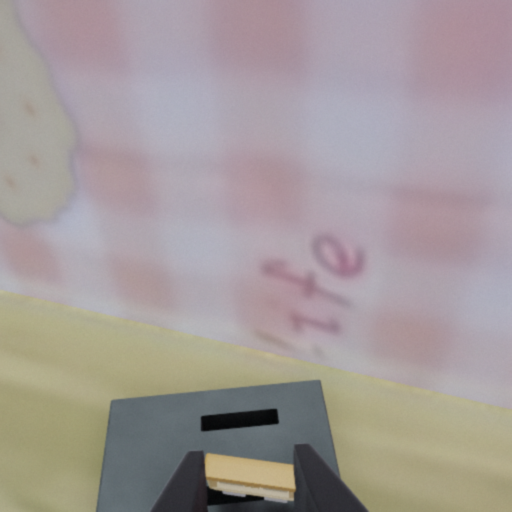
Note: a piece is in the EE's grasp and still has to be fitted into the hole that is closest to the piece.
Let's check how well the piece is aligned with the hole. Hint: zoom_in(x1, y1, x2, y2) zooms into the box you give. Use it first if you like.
zoom_in(150, 322, 340, 512)
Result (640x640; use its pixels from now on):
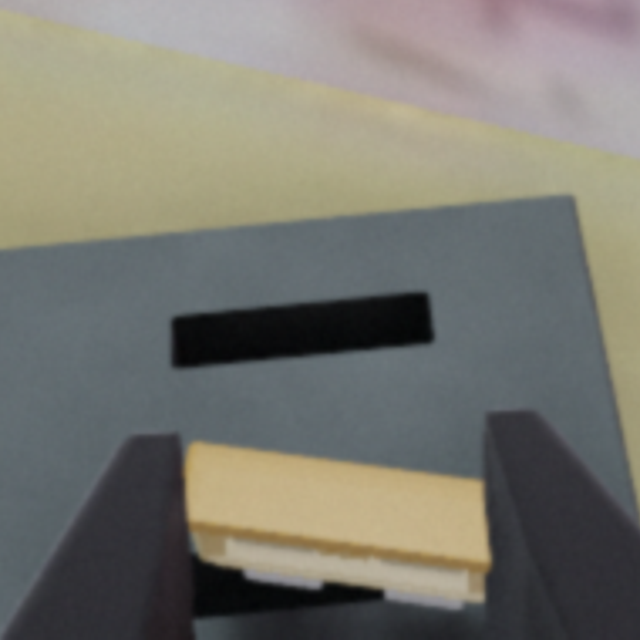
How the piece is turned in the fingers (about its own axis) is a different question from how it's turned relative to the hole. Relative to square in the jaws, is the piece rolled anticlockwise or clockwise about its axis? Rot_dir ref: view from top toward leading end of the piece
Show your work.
Across its leading end, its midline runs from (247, 574) to (461, 605)
Square in the fingers, that would run from (245, 598) to (461, 581)
So it's rolled about 12° clockwise
So: clockwise
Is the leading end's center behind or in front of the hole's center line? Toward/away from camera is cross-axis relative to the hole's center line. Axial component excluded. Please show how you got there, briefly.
Leading end at (353, 589), hole at (318, 573)
Gap along the axis ≈ 1.7 mm
Pushed straight in, it lands at (355, 602)
Its miss has a component of 33.7 px toward the viewer
Scale that way ≈ 15.12 px/mm
Offset = 33.7 / 15.12 = 2.2 mm
So: in front
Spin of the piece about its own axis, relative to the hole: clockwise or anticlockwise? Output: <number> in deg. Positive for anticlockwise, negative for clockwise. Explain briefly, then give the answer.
Across its leading end, its midline runs from (247, 574) to (461, 605)
Matched to the hole, that would run from (245, 601) to (461, 578)
So it's rolled about 13° clockwise
So: -13
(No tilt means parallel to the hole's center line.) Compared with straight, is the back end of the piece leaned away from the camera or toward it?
Toward the camera
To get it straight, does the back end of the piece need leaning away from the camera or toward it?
Away from the camera
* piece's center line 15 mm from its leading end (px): (343, 517)
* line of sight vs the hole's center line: 26 degrees
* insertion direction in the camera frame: [0.05, 0.75, 0.66]
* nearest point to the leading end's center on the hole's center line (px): (316, 561)
